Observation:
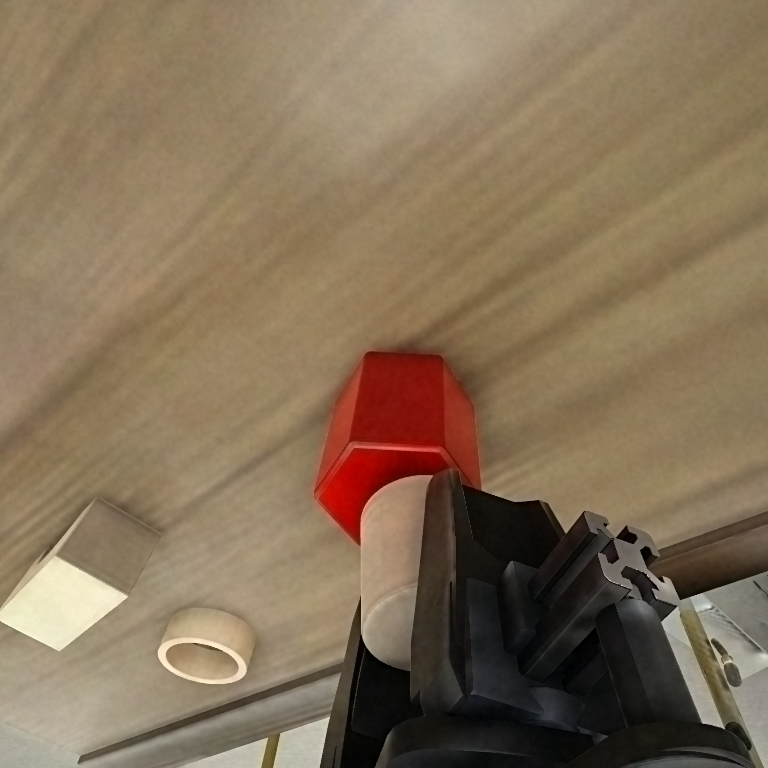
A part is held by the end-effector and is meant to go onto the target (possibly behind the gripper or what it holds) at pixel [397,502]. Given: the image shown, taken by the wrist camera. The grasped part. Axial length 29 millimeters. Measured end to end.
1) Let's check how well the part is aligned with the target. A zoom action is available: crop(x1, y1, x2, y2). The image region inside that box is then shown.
crop(260, 310, 610, 660)
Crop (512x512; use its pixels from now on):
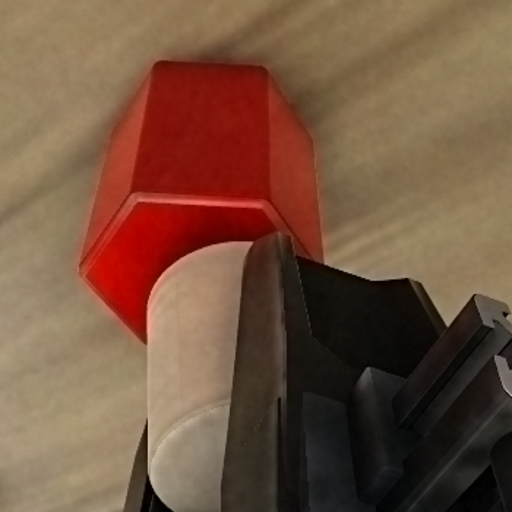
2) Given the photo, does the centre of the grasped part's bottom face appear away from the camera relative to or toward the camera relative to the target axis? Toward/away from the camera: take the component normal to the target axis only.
Toward
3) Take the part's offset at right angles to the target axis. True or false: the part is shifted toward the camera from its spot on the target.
True
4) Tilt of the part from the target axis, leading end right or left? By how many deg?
7° left
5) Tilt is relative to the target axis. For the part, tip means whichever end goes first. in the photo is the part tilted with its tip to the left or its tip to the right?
left
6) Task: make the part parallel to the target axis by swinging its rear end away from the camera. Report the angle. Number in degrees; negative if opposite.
4
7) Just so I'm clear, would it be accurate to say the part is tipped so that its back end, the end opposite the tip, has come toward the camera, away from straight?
Yes
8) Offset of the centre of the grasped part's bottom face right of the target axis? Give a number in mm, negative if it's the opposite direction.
6.0
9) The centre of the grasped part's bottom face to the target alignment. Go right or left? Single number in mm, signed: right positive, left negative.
-6.0
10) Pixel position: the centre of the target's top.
(200, 282)
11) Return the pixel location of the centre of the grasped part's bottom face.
(235, 305)
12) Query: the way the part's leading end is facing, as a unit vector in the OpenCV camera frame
[-0.04, -0.53, 0.85]
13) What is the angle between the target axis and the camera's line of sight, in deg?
48
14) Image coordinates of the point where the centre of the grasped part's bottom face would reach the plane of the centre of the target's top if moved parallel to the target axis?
(236, 280)
